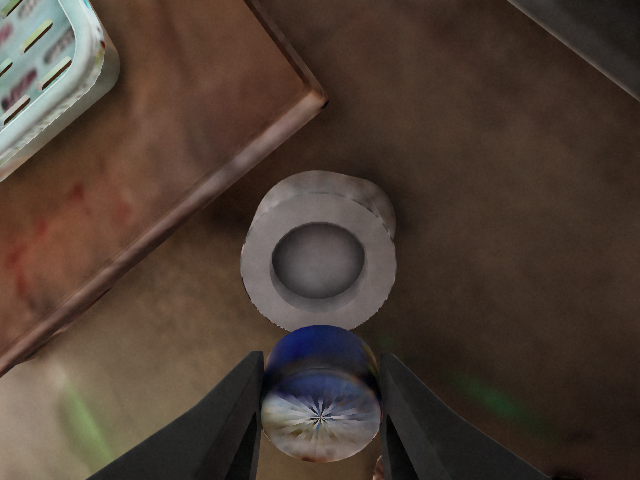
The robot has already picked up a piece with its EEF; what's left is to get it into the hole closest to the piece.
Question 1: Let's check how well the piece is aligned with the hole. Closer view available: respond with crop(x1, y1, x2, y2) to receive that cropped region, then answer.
crop(120, 120, 480, 480)
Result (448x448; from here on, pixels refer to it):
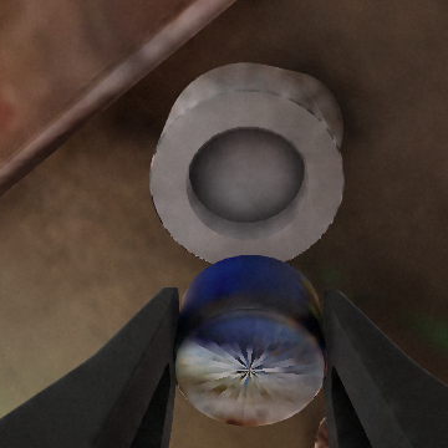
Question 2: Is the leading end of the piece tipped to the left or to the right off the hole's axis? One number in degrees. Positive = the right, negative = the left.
+2
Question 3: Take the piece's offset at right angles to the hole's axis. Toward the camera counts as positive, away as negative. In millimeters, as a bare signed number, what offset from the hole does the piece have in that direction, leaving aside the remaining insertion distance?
-18
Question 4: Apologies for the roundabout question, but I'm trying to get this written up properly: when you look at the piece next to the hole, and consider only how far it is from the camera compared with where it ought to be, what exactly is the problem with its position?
It's too far from the camera
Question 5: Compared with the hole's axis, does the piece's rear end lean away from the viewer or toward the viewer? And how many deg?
away, 1°
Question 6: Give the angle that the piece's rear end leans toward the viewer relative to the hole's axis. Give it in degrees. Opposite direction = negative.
-1
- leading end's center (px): (250, 315)
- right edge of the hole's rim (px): (309, 182)
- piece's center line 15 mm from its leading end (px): (250, 365)
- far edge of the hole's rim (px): (249, 240)
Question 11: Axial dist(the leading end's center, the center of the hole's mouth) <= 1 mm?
no
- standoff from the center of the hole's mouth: 29 mm
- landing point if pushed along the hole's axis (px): (247, 246)
